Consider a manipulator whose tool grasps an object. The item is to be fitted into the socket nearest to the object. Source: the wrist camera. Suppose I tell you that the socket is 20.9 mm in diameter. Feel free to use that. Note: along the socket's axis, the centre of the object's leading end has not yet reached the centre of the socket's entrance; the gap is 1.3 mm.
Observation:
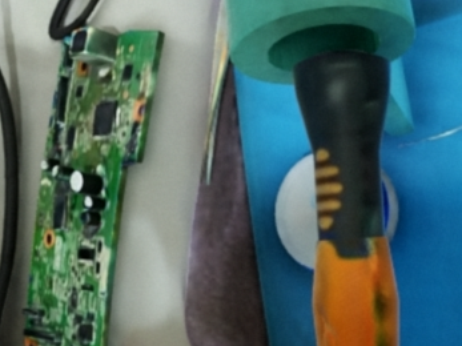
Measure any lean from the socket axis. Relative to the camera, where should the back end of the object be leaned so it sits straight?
Toward the camera
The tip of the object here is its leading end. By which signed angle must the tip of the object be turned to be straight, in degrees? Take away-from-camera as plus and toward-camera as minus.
+6°
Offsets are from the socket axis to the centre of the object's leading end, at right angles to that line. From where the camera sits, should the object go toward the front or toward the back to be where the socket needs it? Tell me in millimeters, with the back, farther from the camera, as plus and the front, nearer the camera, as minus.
-1.6 mm
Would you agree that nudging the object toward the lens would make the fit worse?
No
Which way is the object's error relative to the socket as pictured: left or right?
Right
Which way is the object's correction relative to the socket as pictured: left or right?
Left
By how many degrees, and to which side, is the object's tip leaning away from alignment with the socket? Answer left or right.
5 degrees, right
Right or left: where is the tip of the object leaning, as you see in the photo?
right
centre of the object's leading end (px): (340, 57)
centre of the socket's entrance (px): (324, 50)
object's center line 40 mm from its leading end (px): (354, 275)
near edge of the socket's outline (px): (319, 25)
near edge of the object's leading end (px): (338, 44)
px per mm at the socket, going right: 5.5
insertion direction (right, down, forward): [-0.15, -0.98, 0.15]
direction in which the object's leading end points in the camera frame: [-0.06, -1.00, 0.04]
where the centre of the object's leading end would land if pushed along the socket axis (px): (339, 51)
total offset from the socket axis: 3.3 mm
